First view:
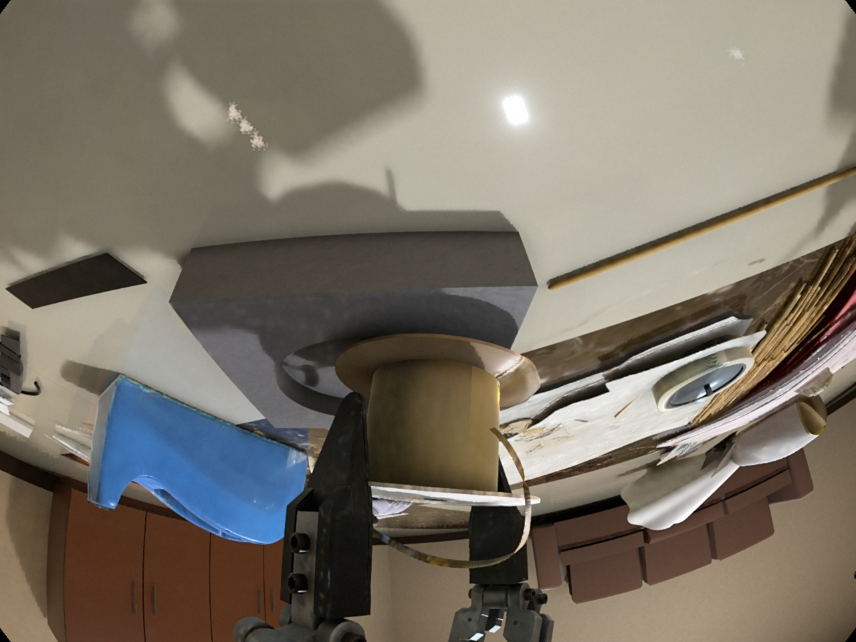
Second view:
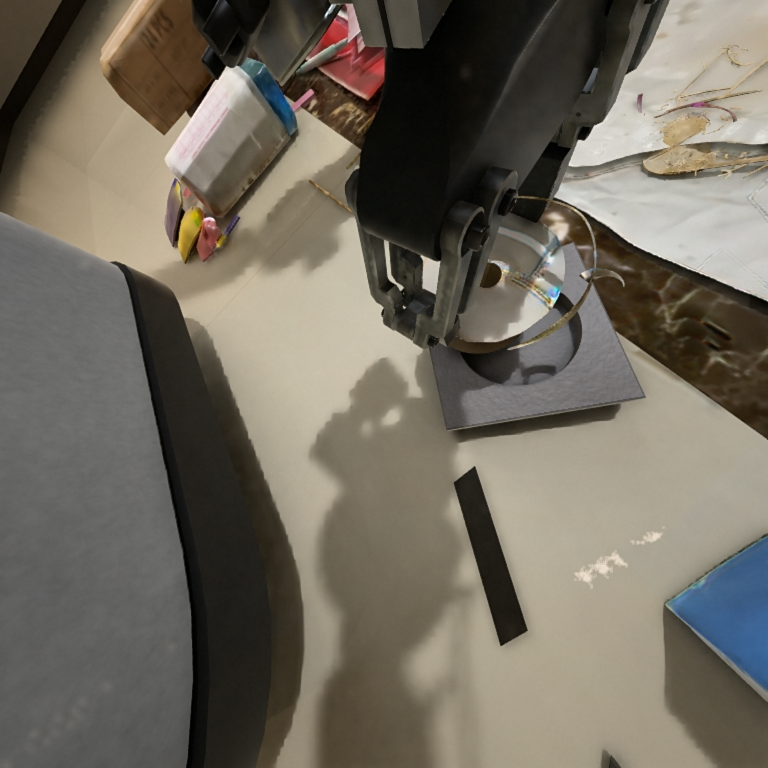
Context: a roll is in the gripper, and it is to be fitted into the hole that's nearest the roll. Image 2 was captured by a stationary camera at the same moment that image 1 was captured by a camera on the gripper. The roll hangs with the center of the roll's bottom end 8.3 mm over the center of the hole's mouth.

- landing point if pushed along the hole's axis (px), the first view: (435, 364)
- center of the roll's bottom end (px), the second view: (478, 303)
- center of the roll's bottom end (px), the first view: (437, 383)
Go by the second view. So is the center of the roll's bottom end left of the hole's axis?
yes
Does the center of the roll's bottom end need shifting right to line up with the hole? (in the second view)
yes
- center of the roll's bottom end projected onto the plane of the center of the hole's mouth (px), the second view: (478, 308)
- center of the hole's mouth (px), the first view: (370, 387)
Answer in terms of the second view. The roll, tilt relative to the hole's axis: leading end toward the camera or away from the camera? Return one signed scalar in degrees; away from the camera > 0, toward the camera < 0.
7
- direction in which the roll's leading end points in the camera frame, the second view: [0.27, 0.06, 0.96]
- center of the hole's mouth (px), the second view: (514, 331)
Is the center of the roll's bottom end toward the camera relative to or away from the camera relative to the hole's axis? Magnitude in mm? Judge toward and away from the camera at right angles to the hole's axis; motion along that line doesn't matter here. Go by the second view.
18 mm away
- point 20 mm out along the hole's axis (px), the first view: (371, 432)
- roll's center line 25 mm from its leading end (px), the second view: (483, 288)
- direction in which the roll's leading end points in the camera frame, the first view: [0.09, -0.85, 0.51]
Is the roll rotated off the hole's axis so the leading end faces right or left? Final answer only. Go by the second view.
left
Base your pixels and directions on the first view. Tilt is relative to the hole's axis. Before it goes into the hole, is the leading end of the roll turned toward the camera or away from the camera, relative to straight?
toward
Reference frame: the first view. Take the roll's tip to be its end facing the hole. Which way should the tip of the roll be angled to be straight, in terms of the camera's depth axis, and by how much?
Away from the camera, 4°
